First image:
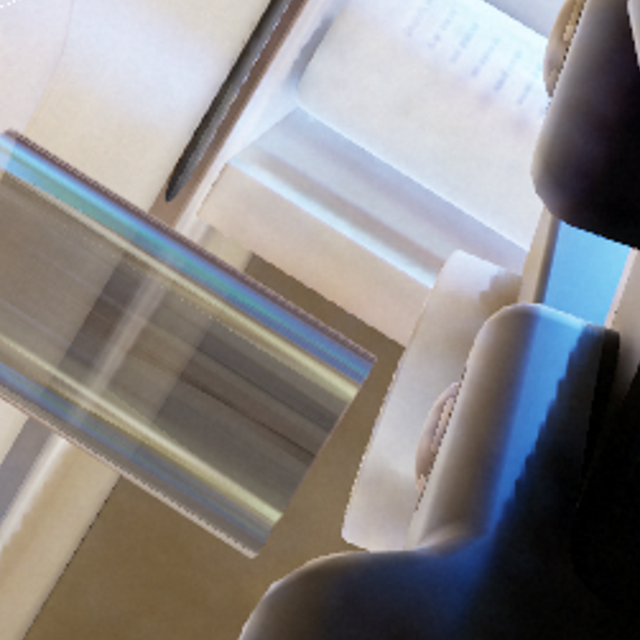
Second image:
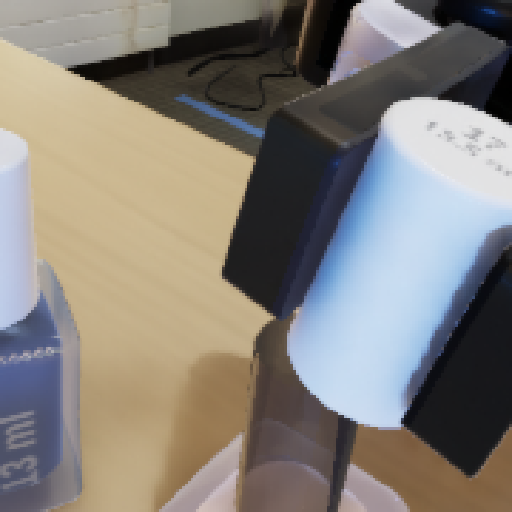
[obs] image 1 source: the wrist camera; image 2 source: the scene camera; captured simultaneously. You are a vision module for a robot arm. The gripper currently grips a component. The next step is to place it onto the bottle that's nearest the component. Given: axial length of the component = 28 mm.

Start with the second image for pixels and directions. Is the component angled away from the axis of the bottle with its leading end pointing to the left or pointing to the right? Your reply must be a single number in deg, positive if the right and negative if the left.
-11

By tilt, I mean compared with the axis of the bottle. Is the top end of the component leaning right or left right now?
Right

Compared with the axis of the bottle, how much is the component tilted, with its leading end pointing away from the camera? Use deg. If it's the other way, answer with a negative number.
4

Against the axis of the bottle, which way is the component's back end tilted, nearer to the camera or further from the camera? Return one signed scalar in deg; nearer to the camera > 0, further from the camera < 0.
4

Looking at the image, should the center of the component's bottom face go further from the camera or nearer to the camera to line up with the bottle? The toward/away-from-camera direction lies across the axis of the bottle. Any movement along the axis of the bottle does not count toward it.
further

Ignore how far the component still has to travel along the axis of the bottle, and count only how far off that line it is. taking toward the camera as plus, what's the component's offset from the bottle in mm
+2.4 mm
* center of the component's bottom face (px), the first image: (399, 392)
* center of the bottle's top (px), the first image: (317, 457)
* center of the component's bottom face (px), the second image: (365, 360)
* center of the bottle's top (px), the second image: (313, 349)
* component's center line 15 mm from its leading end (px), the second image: (419, 254)
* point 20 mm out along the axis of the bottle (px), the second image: (341, 190)
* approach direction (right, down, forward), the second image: [-0.14, 0.87, 0.48]
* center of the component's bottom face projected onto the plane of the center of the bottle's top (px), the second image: (361, 374)
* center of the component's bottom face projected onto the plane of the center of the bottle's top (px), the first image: (369, 373)

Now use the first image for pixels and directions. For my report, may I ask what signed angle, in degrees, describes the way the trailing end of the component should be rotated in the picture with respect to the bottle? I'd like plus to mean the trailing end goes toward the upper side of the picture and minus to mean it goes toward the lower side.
-10°

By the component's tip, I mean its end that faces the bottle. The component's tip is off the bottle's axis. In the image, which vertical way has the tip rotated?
Down
